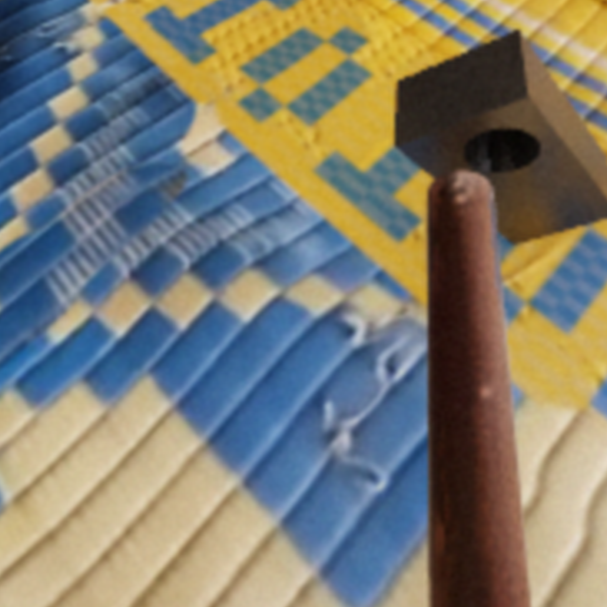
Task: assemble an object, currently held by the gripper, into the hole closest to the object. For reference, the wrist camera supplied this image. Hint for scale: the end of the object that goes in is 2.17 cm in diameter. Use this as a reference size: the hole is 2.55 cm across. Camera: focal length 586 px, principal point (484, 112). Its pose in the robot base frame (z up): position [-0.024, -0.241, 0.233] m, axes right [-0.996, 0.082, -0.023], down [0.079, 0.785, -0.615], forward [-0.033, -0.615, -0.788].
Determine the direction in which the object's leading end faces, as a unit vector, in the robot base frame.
[-0.01, -1.00, -0.03]
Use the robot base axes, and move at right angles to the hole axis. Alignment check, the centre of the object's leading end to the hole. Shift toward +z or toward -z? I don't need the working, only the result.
+z
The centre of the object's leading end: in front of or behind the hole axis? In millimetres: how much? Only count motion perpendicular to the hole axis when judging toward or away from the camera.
Behind, 6 mm
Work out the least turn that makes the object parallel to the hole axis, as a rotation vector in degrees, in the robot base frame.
[-2, 0, 0]
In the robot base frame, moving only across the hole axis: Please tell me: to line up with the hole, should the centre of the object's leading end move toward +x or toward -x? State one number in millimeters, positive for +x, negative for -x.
-15
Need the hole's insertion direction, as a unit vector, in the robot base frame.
[-0.02, -1.00, 0.00]
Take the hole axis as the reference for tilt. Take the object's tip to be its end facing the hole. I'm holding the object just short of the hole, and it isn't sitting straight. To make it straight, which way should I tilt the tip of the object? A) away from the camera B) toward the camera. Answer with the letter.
B
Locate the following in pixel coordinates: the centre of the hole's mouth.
(501, 151)
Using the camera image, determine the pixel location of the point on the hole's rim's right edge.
(541, 148)
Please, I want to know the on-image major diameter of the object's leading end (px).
64 px
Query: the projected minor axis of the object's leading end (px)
35 px
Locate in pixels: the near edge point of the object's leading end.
(457, 170)
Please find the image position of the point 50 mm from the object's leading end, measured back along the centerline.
(467, 343)
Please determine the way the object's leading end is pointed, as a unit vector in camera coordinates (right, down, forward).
[-0.07, -0.77, 0.64]
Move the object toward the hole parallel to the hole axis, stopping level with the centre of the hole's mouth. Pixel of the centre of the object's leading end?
(458, 164)
